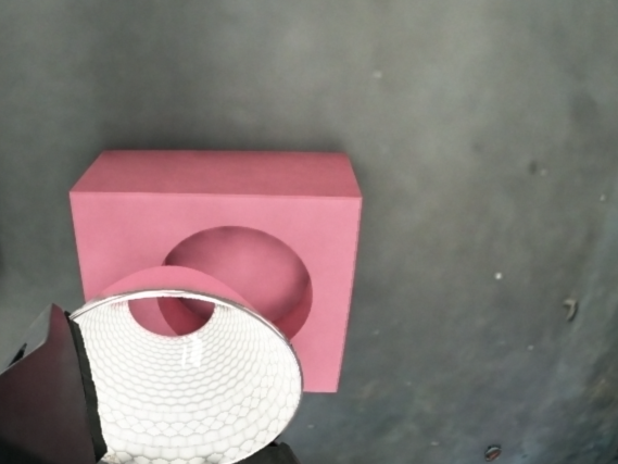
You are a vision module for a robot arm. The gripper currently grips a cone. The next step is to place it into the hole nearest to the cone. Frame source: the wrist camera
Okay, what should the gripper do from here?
Swing the cone's rear end 8.7° to the left and 2.6° toward the viewer, pivoting on its leading end. Move the cone 19.6 mm to the right. Then guide it straight in.
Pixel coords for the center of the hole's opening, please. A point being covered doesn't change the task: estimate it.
(233, 296)
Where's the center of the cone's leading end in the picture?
(171, 304)
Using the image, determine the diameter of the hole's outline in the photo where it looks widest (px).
157
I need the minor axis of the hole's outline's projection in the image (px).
131
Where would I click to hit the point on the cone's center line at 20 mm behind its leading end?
(169, 346)
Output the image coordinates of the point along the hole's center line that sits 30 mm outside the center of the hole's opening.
(225, 352)
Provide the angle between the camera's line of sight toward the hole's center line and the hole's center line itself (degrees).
33.9
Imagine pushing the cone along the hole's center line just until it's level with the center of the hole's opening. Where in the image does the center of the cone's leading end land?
(177, 283)
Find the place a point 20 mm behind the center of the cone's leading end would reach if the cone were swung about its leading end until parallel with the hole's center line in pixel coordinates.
(159, 342)
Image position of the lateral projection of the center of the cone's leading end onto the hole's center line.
(230, 318)
